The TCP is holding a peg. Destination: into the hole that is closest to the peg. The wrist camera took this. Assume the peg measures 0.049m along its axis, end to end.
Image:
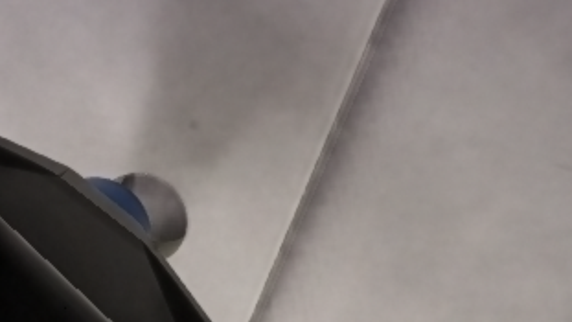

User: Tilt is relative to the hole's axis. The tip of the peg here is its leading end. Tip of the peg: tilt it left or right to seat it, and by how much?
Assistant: Right by 6°

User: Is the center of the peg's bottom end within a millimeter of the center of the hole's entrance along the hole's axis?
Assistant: no
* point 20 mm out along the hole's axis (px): (101, 254)

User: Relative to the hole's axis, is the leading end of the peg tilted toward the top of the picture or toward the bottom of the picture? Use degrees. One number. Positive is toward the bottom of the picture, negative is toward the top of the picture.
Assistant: +5
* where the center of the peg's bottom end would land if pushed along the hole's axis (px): (145, 192)
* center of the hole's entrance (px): (139, 219)

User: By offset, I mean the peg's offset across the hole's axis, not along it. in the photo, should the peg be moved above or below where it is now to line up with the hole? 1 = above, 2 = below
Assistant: 2

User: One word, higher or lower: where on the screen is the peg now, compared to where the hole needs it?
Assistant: higher
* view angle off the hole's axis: 23°
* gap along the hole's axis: 25 mm
